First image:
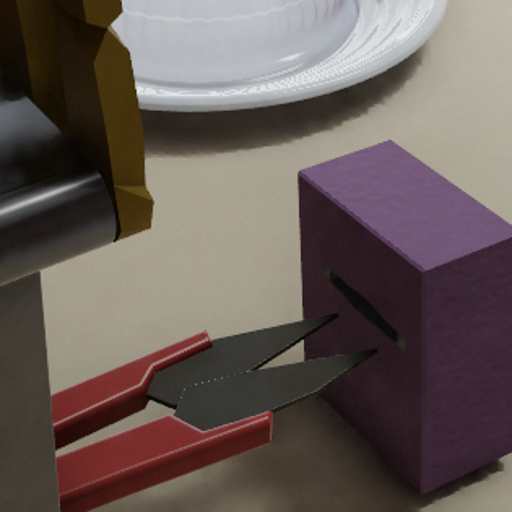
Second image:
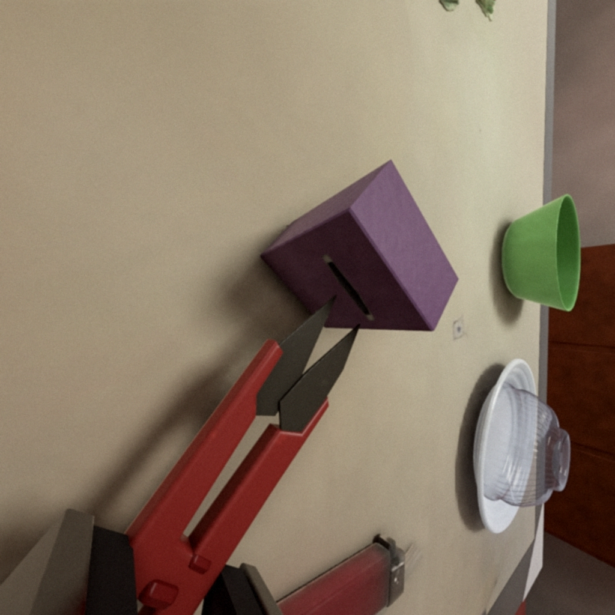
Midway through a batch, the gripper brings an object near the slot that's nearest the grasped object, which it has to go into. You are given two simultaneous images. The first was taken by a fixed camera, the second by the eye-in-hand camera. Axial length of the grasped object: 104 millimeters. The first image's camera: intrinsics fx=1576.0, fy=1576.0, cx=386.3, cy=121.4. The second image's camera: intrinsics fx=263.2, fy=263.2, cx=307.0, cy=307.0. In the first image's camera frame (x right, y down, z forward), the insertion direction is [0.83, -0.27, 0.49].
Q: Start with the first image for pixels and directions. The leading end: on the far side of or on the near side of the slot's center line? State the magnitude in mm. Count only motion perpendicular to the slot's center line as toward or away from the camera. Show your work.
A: The first image: leading end at [358, 332], slot at [362, 305]
The second image: leading end at [348, 309], slot at [350, 290]
Let g be the gap along the axis, d the offset away from the first image's camera, and s the offset downward in the first image
s ≈ 3.9 mm
In the first image it looks 2.3 mm out along the axis: 0.89 g + 0.45 d = 2.3
In the second image it looks 2.8 mm across the axis (right is positive): -0.98 d + 0.18 s = 2.8
Solving: g = 3.7 mm, d = -2.1 mm
Answer: Near side, 2.1 mm
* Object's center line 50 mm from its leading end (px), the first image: [82, 440]
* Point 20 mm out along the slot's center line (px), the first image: [261, 345]
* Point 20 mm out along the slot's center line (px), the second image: [311, 345]
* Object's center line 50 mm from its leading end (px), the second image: [230, 480]
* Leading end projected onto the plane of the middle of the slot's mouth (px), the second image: [354, 300]
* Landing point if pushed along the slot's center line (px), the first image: [376, 324]

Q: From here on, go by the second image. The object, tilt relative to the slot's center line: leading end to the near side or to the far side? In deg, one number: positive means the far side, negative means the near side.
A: 0

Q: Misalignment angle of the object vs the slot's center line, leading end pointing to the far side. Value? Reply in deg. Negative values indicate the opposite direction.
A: 0
